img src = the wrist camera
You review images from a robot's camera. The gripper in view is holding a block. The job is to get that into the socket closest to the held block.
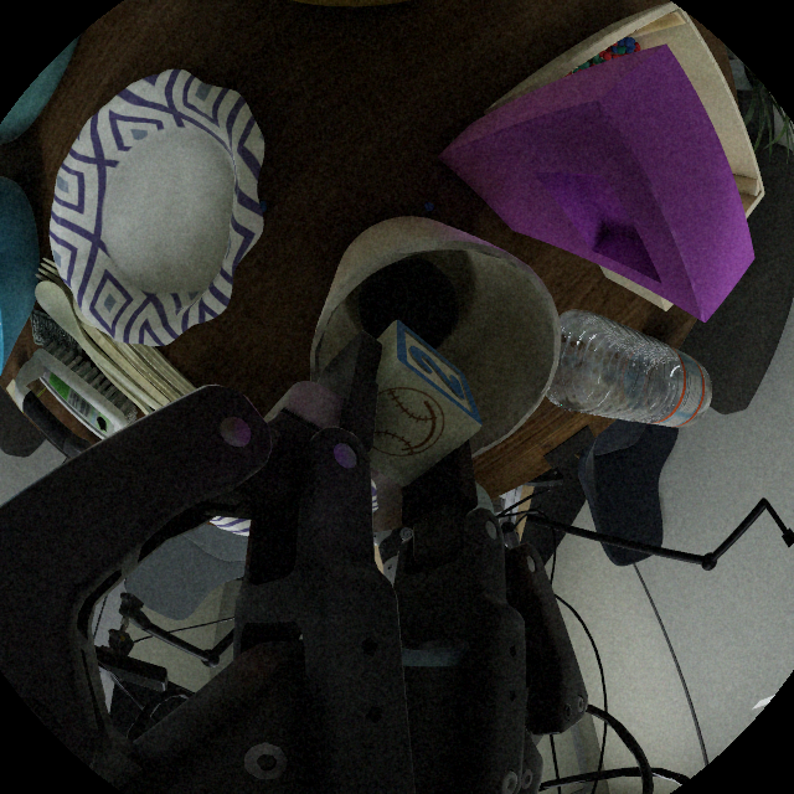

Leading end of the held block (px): (437, 367)
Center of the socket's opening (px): (597, 221)
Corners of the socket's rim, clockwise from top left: (532, 172), (602, 173), (662, 283), (592, 252)
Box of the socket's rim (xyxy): [532, 172, 662, 283]
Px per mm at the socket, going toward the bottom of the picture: 3.6
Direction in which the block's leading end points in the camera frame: [0.64, -0.65, -0.40]
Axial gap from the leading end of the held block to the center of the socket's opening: 63 mm
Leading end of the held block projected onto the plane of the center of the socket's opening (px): (596, 207)
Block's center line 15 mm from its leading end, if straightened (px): (401, 403)
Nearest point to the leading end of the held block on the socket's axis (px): (448, 370)
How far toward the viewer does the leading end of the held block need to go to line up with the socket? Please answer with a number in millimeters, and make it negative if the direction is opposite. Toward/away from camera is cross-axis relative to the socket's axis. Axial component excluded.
-7
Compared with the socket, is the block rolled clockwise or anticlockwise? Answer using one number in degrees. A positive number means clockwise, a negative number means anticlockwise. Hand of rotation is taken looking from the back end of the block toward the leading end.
-6.9
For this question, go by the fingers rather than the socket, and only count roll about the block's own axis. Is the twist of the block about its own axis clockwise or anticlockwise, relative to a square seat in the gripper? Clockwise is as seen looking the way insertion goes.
Anticlockwise
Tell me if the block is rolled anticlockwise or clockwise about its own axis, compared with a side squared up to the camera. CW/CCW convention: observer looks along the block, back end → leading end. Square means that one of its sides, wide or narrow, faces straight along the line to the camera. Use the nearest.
Clockwise
